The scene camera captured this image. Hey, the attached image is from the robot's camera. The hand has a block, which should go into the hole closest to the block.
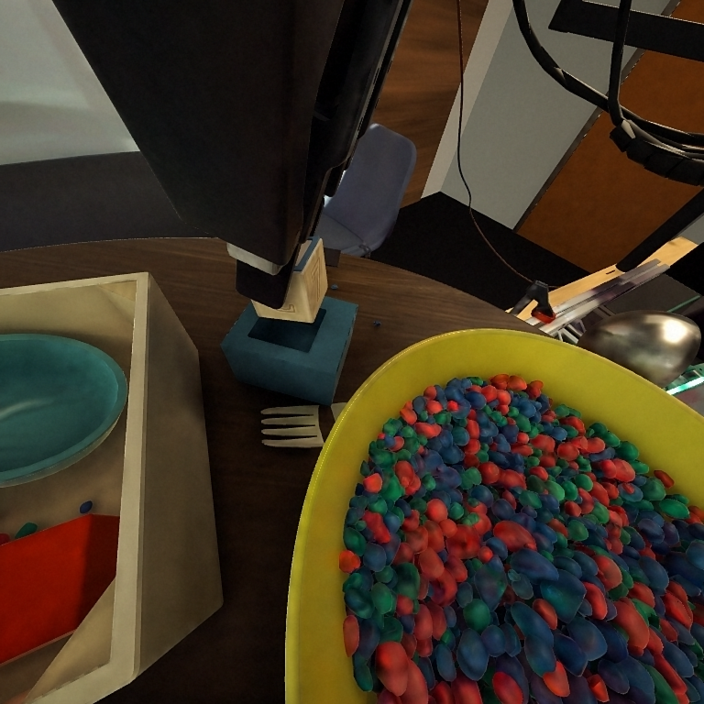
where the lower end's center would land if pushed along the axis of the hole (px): [295, 313]

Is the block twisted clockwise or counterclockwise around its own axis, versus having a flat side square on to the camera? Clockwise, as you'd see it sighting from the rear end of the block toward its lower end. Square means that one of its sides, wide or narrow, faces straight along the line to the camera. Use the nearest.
clockwise
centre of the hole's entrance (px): [289, 322]
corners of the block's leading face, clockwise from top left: [278, 282], [328, 287], [314, 324], [257, 317]

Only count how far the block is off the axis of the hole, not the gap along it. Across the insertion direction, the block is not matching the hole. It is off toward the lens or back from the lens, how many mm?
Back from the lens, 6.3 mm.

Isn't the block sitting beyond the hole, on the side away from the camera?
Yes
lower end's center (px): [295, 301]

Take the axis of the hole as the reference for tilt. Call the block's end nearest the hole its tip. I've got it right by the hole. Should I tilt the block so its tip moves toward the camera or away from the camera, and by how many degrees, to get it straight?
Tip away from the camera, 4°

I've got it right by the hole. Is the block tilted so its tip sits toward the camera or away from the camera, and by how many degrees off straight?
Tip toward the camera, 4°

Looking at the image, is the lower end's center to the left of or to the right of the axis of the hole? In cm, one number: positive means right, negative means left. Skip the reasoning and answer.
+0.37

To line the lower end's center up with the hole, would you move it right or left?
left
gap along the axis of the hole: 0.95 cm

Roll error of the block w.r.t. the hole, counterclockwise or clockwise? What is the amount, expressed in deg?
counterclockwise, 2 degrees

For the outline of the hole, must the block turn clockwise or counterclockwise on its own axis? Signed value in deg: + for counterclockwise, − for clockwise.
-2

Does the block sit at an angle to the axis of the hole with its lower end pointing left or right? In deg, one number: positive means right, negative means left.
+9

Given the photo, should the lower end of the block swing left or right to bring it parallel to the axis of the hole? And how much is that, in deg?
left, 9 degrees
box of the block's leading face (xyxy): [257, 282, 328, 324]
